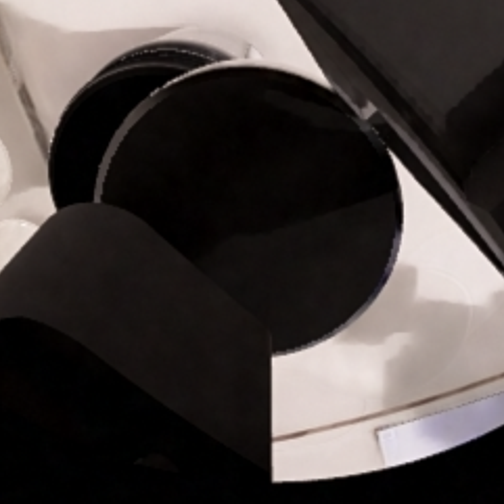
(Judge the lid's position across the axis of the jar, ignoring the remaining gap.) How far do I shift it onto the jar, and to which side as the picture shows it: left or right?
22.4 mm to the left
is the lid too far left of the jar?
no
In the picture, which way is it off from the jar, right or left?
right
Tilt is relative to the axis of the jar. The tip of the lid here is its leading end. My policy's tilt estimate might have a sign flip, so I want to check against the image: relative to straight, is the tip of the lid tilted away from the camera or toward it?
The tip is tilted away from the camera.
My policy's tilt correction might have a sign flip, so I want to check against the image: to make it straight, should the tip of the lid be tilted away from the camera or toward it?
The tip should be tilted toward the camera.
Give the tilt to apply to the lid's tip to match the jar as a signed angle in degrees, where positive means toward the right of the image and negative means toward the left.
-4°
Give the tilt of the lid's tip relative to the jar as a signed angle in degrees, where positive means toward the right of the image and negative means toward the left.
+4°
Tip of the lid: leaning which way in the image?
Right
